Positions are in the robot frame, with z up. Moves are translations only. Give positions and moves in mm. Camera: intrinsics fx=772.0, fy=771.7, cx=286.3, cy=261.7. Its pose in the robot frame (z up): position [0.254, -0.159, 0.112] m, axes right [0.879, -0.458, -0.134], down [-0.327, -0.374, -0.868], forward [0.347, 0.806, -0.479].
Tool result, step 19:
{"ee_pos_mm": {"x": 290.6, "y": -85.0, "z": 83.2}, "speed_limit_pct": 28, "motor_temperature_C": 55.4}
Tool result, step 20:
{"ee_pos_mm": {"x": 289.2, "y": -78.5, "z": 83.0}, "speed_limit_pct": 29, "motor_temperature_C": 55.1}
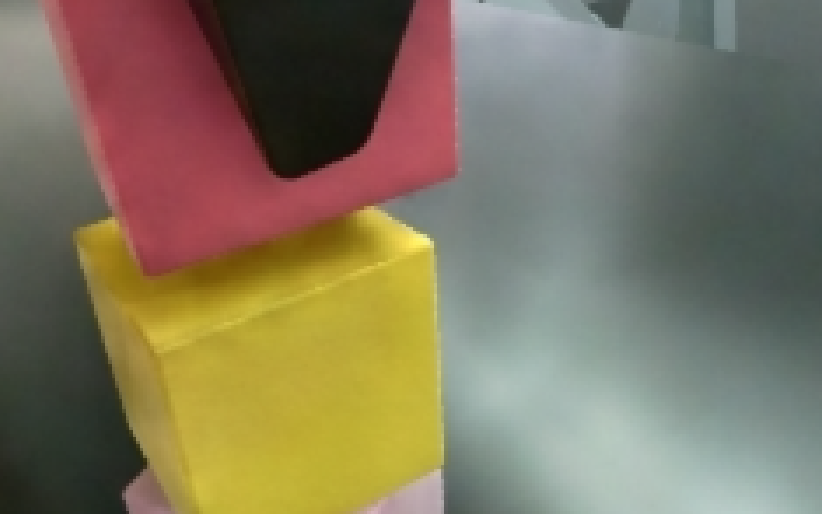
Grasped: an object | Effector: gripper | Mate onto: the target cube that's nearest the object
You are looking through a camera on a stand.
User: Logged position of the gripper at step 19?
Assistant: {"x": 290.6, "y": -85.0, "z": 83.2}
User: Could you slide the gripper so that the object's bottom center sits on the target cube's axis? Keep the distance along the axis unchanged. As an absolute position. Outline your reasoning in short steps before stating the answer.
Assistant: Now at {"x": 289.2, "y": -78.5, "z": 83.0}
Move by {"x": -4.3, "y": -1.2, "z": 0.0}
x: 289.2 - 4.3 = 284.9
y: -78.5 - 1.2 = -79.7
z: 83.0 + 0.0 = 83.0
=> {"x": 284.9, "y": -79.7, "z": 83.0}
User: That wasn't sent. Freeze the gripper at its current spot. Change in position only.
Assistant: {"x": 0.0, "y": 0.0, "z": 0.0}
